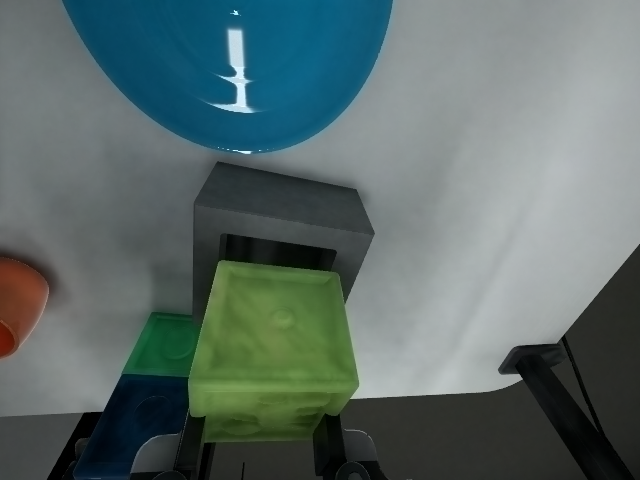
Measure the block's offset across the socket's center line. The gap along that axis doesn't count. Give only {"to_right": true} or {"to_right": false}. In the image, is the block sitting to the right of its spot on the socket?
{"to_right": true}
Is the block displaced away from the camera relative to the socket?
Yes
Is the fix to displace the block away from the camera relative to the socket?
No
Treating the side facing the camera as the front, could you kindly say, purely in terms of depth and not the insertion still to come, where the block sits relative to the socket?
Behind it
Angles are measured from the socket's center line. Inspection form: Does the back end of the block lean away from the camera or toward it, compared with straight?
The back end leans 5° away from the camera.
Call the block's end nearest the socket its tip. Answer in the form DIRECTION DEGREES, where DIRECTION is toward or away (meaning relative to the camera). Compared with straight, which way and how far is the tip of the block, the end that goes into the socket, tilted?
toward 5
